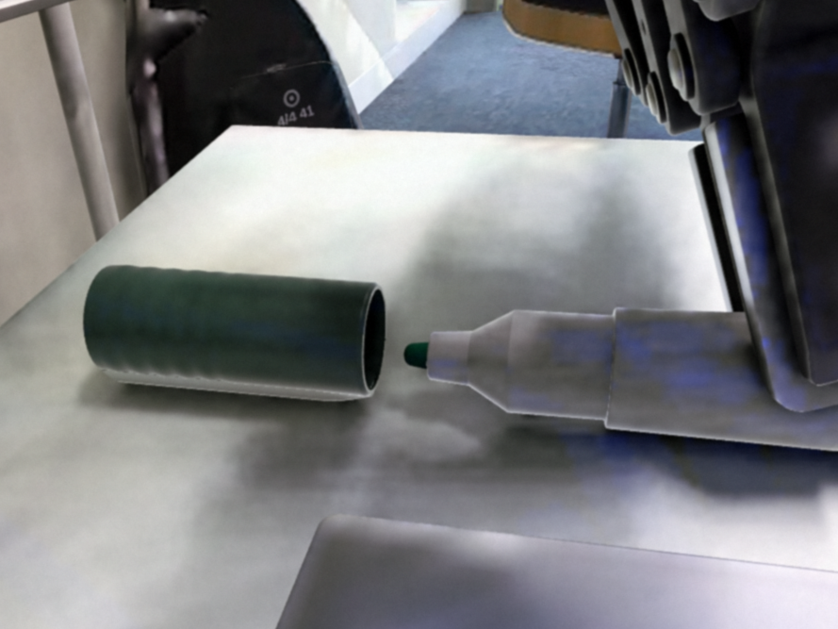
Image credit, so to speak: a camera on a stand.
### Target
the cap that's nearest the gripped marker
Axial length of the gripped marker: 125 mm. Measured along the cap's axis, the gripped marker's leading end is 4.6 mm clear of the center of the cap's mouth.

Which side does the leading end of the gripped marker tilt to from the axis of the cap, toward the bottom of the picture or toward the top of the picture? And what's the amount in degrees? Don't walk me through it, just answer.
down, 0.8°
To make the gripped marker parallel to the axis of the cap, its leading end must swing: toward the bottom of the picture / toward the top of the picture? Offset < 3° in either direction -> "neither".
neither
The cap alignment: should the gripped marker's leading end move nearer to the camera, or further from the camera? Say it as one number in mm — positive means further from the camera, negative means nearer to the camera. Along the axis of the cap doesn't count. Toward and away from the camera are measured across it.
-0.1
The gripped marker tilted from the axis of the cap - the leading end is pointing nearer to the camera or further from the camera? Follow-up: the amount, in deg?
further, 1.3°
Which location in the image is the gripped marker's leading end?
(404, 353)
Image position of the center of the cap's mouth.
(375, 339)
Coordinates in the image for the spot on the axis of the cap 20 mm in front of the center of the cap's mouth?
(508, 350)
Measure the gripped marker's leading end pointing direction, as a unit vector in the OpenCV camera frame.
[-0.98, -0.08, 0.16]
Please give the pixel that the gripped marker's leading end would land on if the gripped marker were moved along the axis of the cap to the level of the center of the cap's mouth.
(374, 351)
